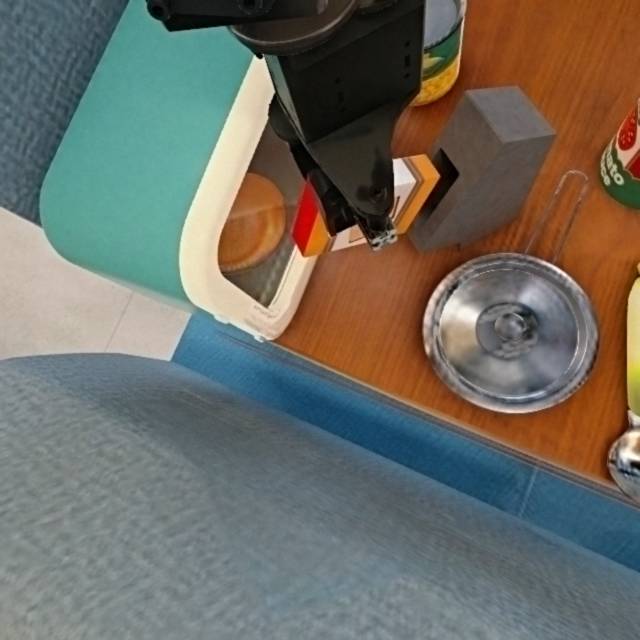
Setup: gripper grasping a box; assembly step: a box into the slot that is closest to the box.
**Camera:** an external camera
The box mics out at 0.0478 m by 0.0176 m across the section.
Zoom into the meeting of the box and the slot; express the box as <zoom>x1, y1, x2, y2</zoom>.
<zoom>280, 40, 550, 310</zoom>
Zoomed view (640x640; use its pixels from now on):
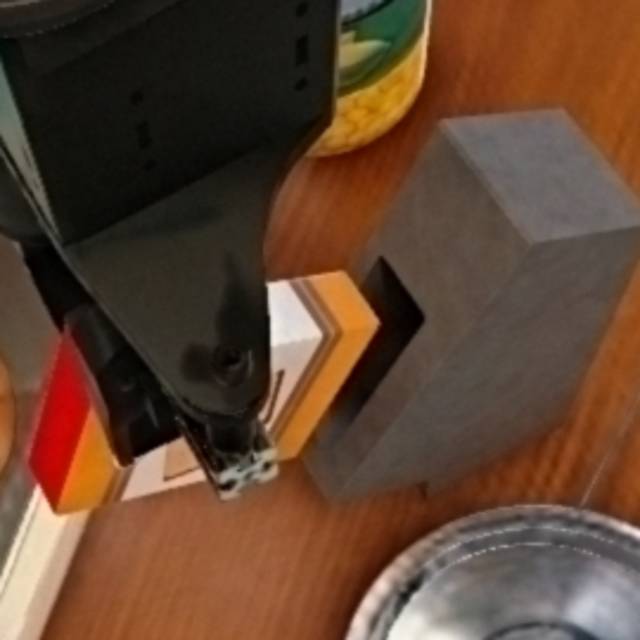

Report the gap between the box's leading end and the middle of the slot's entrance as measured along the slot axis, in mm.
12.3

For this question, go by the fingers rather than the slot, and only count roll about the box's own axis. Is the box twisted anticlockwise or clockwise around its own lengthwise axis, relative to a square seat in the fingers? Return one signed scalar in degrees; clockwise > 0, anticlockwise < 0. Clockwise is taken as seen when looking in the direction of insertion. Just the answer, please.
-1

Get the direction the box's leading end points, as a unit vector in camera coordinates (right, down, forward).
[0.88, -0.28, 0.38]

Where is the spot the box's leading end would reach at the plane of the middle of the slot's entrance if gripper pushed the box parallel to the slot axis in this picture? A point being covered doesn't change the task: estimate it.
(359, 361)

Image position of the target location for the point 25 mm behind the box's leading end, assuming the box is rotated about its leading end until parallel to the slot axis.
(238, 386)

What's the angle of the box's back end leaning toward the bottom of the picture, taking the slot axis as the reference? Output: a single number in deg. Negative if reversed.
0

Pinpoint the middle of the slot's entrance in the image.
(352, 361)

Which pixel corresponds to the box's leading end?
(321, 369)

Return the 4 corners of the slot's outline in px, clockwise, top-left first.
(381, 253), (426, 318), (328, 455), (292, 397)

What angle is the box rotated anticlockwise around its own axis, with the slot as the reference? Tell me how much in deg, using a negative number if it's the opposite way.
1

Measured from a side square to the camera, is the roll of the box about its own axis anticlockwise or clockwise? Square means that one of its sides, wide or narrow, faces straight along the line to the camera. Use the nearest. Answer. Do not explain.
anticlockwise
